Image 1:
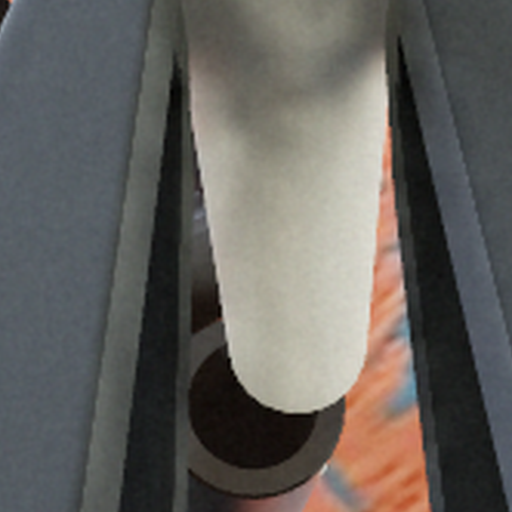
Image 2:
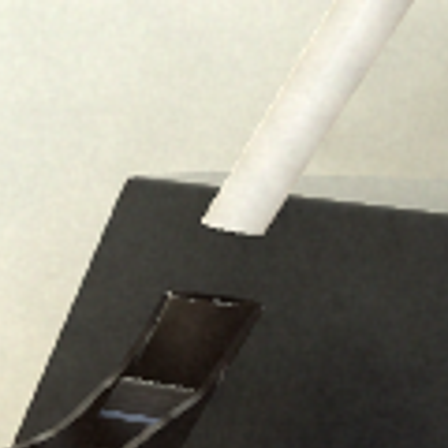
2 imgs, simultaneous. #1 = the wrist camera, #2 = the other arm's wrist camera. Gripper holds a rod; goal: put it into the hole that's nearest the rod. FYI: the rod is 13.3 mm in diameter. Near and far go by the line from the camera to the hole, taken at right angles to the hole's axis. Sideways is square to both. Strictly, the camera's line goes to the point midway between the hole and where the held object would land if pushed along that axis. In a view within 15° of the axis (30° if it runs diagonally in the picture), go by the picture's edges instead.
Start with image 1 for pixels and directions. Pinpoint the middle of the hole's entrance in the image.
(253, 403)
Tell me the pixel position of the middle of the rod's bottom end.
(297, 344)
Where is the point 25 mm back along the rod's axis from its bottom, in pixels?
(295, 270)
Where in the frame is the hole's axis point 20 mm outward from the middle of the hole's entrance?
(269, 349)
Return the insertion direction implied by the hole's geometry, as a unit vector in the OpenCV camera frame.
[-0.12, 0.47, 0.87]
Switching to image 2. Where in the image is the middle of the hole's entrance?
(213, 298)
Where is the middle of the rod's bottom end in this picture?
(231, 227)
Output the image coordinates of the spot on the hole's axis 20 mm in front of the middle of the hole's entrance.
(260, 208)
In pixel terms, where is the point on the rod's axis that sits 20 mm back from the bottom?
(292, 130)
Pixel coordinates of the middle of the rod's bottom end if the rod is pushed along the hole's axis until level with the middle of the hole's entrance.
(196, 296)
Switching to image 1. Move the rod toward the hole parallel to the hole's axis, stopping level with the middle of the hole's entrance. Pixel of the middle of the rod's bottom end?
(283, 386)
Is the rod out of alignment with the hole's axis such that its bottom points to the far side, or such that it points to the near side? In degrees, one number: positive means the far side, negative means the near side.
+3
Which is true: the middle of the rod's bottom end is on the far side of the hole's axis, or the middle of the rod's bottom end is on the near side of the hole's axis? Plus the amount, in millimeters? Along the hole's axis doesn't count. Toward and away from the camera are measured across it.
2.7 mm to the far side
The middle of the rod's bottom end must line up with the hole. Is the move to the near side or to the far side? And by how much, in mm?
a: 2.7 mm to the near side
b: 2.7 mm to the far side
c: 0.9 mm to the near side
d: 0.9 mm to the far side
a
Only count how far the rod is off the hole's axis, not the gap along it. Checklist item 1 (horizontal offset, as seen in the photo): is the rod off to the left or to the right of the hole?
Right
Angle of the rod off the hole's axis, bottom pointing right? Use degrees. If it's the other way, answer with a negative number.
+5
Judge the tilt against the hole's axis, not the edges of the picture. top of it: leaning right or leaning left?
left
